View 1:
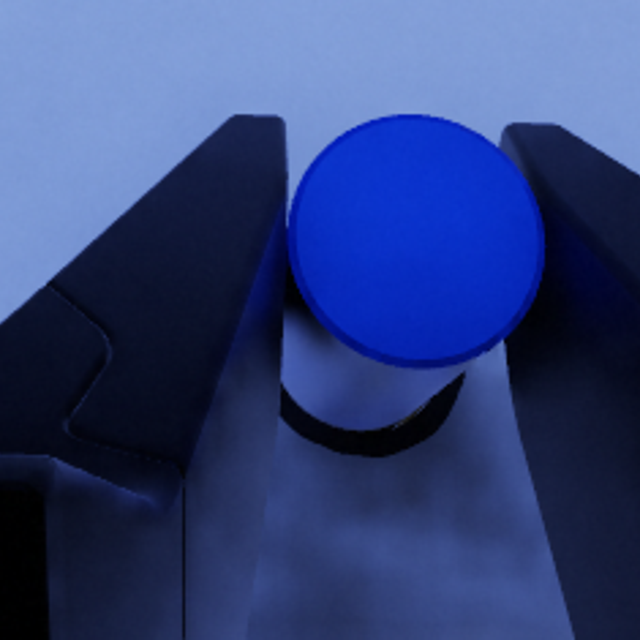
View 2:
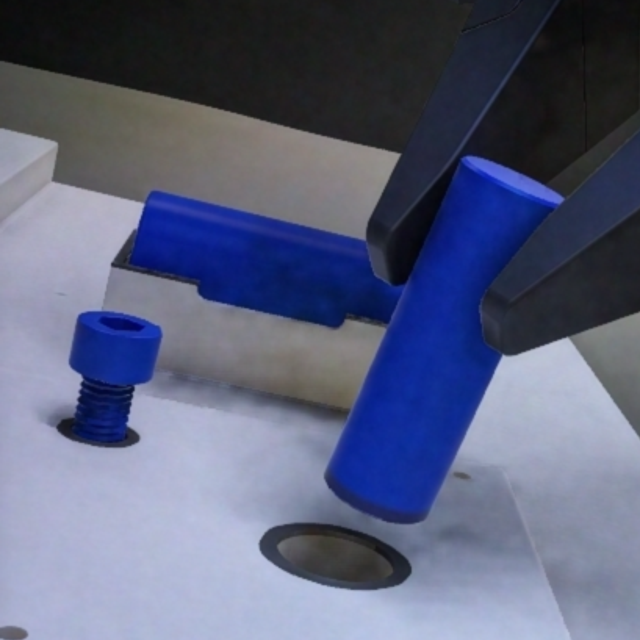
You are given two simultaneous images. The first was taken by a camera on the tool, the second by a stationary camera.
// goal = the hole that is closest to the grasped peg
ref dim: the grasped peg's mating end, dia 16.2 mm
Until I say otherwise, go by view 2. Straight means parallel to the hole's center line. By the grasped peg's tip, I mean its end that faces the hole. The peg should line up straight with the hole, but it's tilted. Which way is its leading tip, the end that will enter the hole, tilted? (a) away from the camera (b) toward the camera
a
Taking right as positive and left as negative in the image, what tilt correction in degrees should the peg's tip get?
9°
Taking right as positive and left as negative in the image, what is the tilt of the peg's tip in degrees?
-9°
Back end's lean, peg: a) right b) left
a
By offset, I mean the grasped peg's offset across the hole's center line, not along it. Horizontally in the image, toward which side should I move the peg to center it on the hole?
The left.
